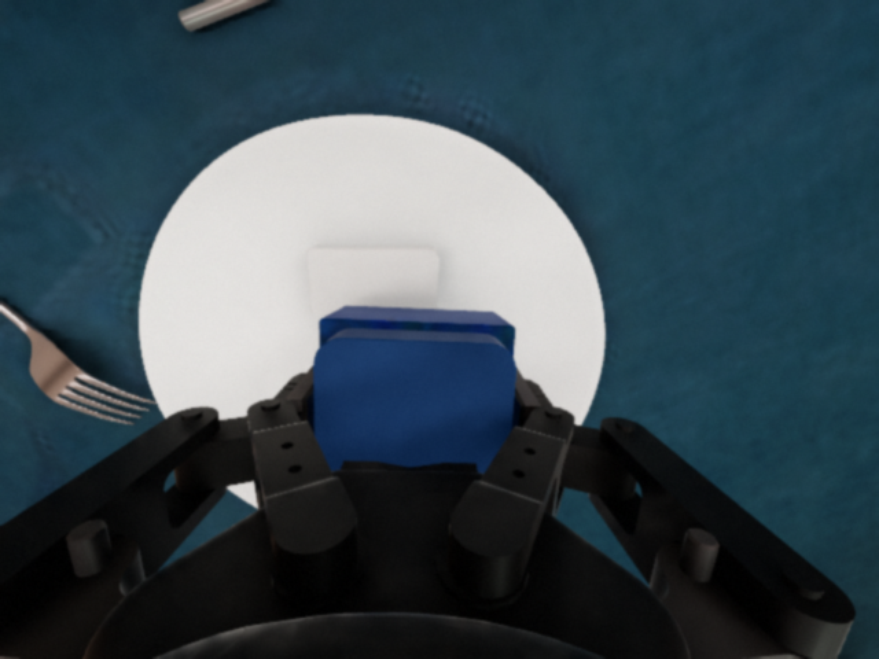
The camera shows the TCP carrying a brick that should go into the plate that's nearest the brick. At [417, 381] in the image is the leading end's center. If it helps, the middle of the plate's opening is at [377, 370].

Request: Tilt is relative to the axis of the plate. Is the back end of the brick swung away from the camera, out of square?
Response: No
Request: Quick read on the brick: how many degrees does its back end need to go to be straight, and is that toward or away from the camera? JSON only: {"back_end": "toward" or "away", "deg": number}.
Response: {"back_end": "away", "deg": 9.8}
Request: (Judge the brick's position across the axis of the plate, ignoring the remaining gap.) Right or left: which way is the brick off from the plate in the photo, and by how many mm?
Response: Right, 18 mm
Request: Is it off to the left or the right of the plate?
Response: right
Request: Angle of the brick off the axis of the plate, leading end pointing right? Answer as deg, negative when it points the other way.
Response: 1.5
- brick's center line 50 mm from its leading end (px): [413, 431]
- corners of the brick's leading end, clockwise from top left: [343, 305], [496, 311], [485, 451], [343, 448]
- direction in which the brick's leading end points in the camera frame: [-0.03, -0.18, 0.98]
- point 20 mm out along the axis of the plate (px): [371, 392]
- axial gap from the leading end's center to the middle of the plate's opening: 7 mm
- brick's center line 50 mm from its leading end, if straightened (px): [413, 455]
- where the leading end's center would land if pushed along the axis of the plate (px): [418, 374]
